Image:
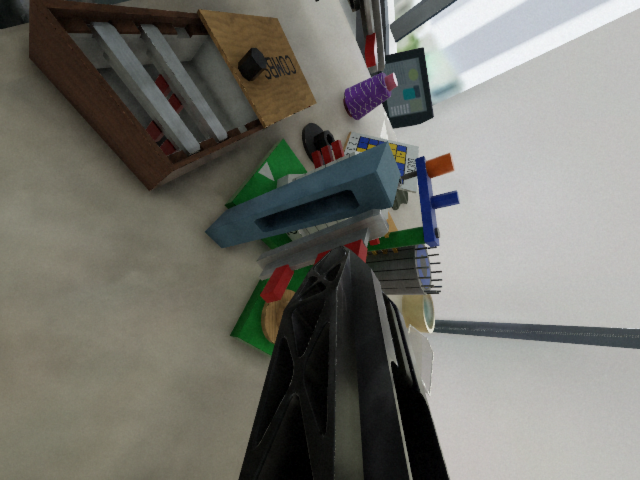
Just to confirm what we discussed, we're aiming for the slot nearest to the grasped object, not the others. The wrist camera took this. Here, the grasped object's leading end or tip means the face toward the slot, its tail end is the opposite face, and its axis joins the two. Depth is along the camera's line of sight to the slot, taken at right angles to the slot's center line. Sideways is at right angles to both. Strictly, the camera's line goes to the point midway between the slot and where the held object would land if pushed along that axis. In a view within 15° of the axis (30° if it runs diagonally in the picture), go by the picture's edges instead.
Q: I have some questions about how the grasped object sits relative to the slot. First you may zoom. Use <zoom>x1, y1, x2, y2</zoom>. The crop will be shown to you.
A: <zoom>160, 0, 510, 350</zoom>
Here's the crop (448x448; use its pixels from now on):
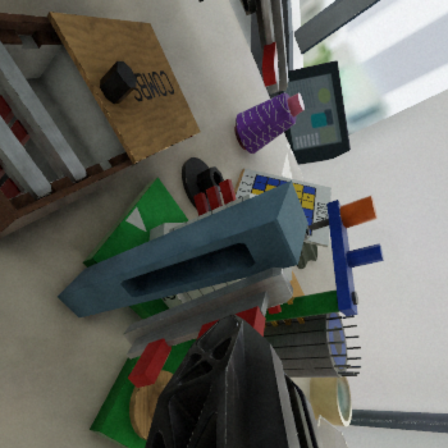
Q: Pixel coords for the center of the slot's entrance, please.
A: [177, 275]
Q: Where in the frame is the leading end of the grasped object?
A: [198, 310]
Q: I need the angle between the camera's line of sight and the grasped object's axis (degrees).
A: 40.7 deg
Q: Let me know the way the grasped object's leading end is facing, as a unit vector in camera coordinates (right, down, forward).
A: [0.25, -0.59, 0.77]
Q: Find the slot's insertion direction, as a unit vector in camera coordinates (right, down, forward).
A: [0.35, -0.69, 0.63]
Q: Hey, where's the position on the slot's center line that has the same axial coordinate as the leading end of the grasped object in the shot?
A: [160, 301]
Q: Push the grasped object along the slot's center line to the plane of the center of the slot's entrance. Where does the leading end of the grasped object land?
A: [213, 281]
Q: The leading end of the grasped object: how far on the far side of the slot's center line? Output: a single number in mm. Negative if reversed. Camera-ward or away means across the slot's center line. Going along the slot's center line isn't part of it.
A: -9
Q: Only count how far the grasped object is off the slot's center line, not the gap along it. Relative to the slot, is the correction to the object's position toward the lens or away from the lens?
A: Away from the lens
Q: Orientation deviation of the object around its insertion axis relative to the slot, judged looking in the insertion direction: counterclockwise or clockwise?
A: counterclockwise
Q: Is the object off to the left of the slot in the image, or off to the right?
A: It's off to the right.
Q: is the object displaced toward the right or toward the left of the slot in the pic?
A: toward the right
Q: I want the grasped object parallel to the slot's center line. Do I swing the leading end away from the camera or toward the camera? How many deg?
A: Toward, 11.5 deg
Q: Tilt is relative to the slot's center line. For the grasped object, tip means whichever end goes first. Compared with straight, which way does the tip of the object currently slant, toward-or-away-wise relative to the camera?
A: Away from the camera
